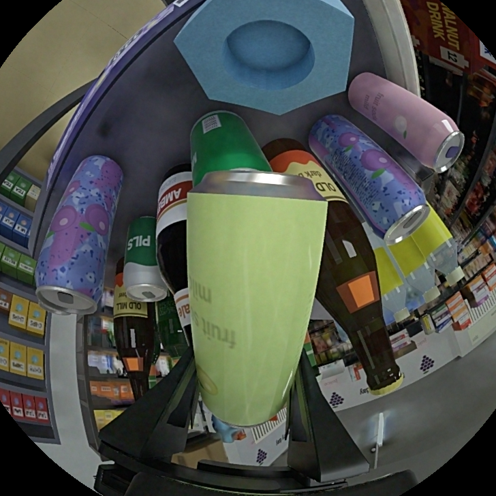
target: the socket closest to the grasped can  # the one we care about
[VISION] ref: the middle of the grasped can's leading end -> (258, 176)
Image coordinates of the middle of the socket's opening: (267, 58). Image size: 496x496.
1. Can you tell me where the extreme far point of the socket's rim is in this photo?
(265, 90)
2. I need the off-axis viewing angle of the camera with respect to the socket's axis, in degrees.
33.0
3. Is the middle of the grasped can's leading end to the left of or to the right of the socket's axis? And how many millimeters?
1.0 mm left
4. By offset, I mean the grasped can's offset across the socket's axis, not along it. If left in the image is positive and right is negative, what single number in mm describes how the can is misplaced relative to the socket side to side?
+1.0 mm
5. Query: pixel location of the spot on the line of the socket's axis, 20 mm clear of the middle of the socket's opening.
(266, 76)
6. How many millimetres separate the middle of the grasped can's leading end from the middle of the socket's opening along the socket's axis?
87.6 mm
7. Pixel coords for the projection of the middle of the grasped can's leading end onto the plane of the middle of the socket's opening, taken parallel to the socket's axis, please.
(266, 57)
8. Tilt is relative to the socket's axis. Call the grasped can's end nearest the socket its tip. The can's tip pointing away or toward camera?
toward
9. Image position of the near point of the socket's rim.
(269, 19)
